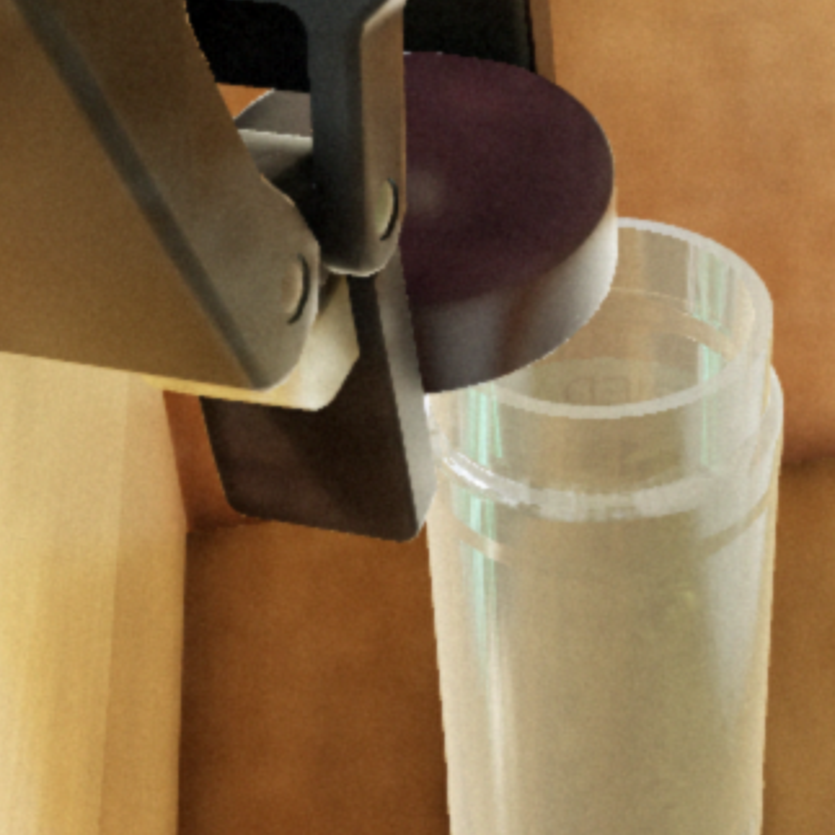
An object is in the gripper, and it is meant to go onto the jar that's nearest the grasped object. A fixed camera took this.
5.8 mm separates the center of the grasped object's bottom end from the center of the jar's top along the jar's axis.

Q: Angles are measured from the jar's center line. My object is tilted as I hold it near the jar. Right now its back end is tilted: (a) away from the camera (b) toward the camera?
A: b
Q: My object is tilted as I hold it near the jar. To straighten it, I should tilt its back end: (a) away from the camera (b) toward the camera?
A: a
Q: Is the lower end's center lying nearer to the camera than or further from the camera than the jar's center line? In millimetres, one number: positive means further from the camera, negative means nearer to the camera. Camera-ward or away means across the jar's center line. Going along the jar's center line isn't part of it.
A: 4.1
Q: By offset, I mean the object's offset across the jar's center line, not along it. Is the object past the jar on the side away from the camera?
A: Yes
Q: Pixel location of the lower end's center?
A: [415, 254]
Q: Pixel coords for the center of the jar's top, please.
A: [598, 308]
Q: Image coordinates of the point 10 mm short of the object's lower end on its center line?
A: [408, 183]
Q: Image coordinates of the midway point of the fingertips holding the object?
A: [414, 358]
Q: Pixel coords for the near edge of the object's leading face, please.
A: [416, 397]
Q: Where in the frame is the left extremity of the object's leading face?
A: [212, 266]
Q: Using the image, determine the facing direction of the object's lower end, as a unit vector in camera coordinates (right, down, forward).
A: [0.00, 0.75, 0.66]
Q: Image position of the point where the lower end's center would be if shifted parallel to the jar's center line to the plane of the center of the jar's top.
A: [419, 297]
